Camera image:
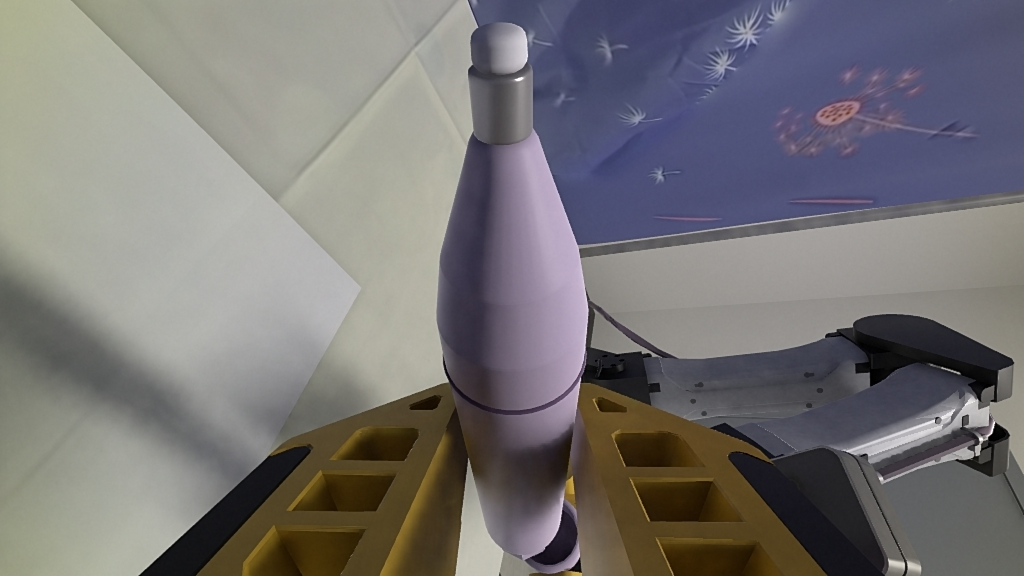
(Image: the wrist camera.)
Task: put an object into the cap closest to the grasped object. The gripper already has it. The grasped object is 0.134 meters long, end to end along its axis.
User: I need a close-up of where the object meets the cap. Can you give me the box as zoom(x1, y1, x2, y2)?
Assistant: zoom(480, 416, 640, 576)
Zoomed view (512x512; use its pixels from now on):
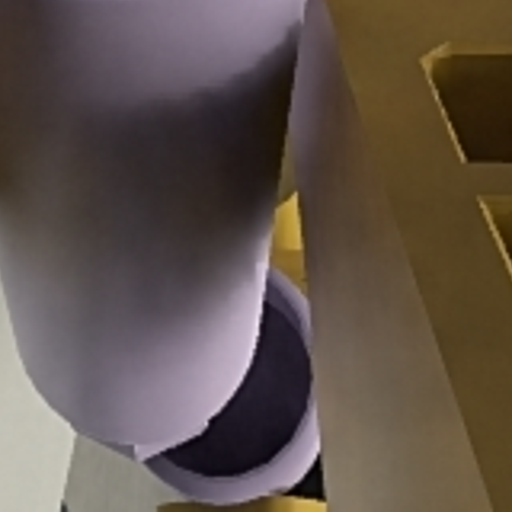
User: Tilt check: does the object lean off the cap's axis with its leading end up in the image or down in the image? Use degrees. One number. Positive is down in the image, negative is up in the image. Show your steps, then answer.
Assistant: Leading end at (138, 358)
50 mm back along its center line: (126, 135)
If it were straight, that would be at (39, 219)
The difference has a component of 83.1 px up in the image
At about 15.45 px/mm, that's 83.1 / 15.45 = 5.4 mm
Its back end leans asin(5.4 / 50) = 6° that way, so its leading end points down in the image
=> +6
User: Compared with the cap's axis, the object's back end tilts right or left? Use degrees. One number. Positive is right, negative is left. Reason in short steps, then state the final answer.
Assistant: Leading end at (138, 358)
50 mm back along its center line: (126, 135)
If it were straight, that would be at (39, 219)
The difference has a component of 85.5 px right
At about 14.59 px/mm, that's 85.5 / 14.59 = 5.9 mm
Its back end leans asin(5.9 / 50) = 7° that way, so its leading end points left
=> +7
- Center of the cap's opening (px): (216, 365)
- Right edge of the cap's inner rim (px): (312, 362)
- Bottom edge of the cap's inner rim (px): (221, 478)
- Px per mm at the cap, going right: 10.4
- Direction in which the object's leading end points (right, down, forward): [0.03, 0.70, 0.71]
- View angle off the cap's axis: 10 deg
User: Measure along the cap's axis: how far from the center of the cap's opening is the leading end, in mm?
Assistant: Hard to tell when looking along the axis: probably 0 to 9 mm. A look from the side would settle it.
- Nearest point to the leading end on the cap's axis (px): (212, 357)
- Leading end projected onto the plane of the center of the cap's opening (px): (143, 367)
